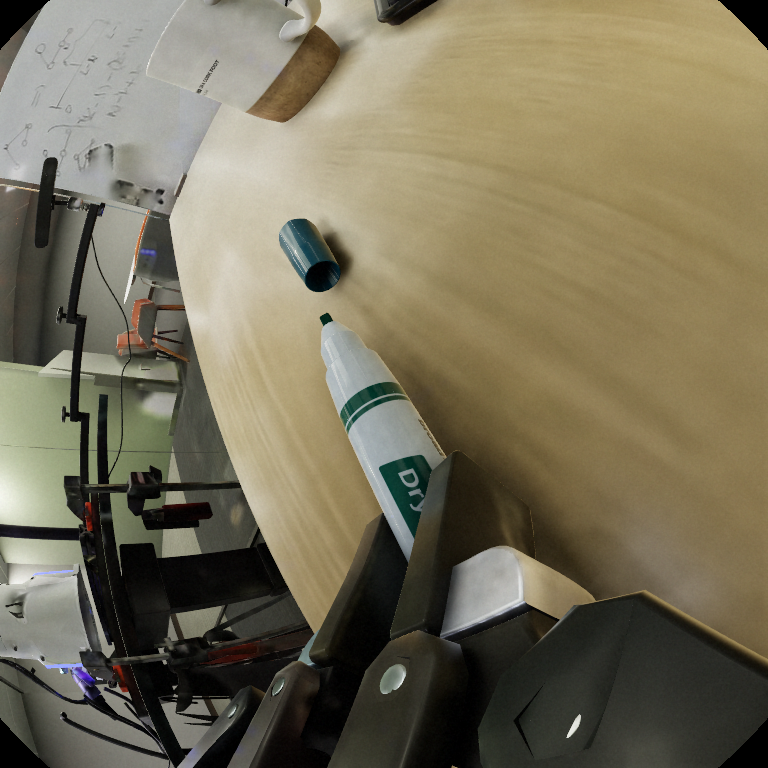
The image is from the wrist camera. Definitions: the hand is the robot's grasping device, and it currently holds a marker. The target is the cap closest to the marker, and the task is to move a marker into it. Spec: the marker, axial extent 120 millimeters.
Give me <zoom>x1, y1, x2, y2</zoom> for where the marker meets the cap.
<zoom>210, 240, 380, 410</zoom>
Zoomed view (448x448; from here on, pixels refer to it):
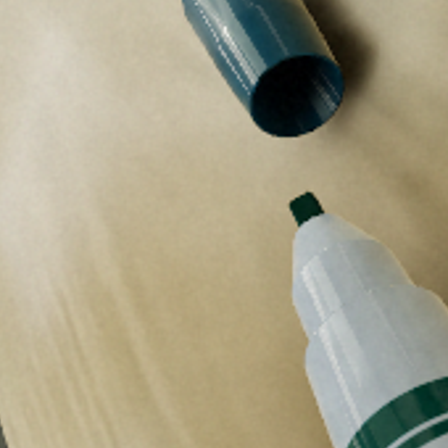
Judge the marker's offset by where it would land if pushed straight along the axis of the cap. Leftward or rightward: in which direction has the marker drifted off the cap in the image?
Leftward
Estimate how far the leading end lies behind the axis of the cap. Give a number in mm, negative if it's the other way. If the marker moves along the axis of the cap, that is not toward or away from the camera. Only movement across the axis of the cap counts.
-2.4
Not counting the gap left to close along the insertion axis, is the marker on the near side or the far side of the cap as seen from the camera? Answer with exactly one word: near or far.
near
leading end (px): (302, 200)
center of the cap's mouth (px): (297, 96)
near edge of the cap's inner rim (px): (279, 62)
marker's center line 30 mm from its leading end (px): (400, 385)
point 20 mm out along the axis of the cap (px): (349, 181)
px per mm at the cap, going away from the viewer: 5.7
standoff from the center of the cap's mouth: 21.3 mm
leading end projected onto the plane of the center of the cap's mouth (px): (252, 107)
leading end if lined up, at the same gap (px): (353, 187)
